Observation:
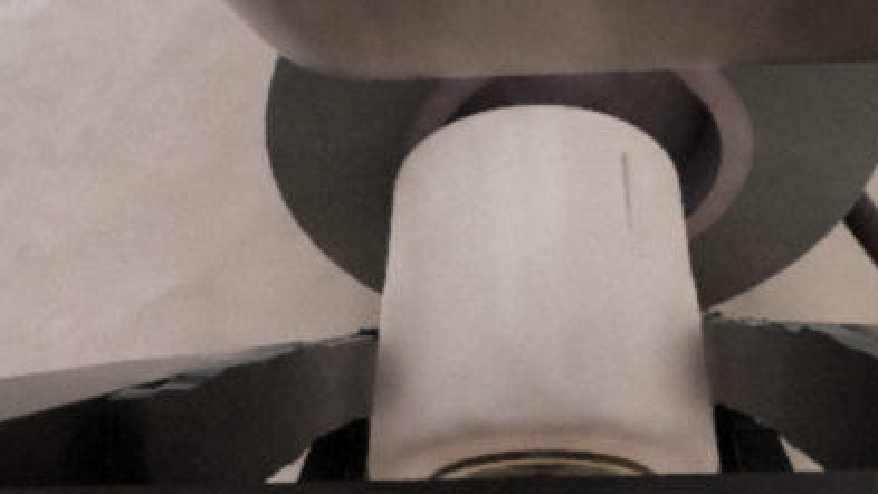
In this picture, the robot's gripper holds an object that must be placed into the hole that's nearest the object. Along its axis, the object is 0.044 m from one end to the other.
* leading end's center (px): (536, 193)
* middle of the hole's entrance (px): (576, 170)
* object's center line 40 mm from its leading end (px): (542, 461)
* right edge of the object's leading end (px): (677, 186)
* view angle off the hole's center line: 46°
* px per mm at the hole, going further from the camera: 4.6
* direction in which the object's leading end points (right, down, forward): [0.00, -0.83, 0.55]
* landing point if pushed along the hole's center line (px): (535, 172)

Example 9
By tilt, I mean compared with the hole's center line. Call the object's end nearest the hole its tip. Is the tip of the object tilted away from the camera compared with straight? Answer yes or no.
no

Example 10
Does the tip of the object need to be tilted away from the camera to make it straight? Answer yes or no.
yes

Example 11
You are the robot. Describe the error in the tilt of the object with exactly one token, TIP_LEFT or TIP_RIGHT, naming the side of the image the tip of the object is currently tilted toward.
TIP_RIGHT
